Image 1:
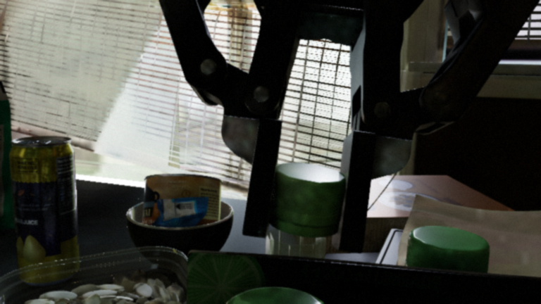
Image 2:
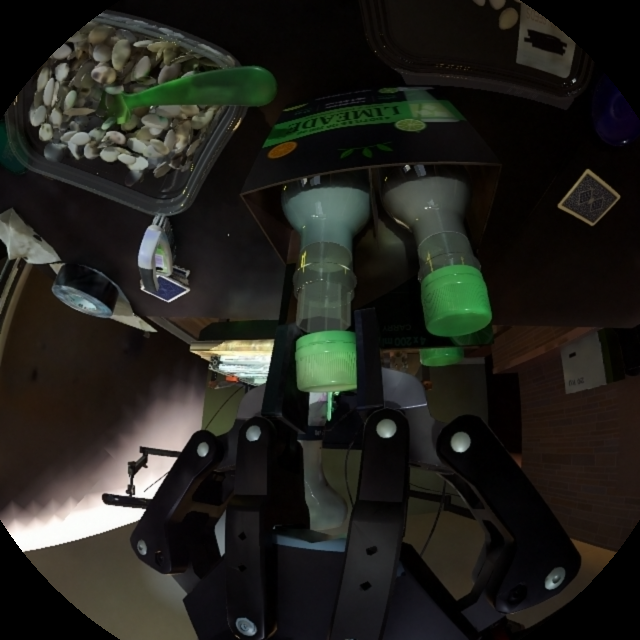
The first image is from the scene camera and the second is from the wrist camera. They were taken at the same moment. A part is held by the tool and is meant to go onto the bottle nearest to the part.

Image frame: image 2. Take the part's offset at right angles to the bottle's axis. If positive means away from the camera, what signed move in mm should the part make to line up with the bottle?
-2 mm

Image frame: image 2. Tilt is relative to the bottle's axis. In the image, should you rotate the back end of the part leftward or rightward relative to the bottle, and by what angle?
Leftward, 6°

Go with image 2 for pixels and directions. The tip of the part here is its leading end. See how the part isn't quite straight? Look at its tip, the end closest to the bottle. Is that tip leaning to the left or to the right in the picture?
Left

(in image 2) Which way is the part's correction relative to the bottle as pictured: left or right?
Left

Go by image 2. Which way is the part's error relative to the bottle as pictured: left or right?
Right
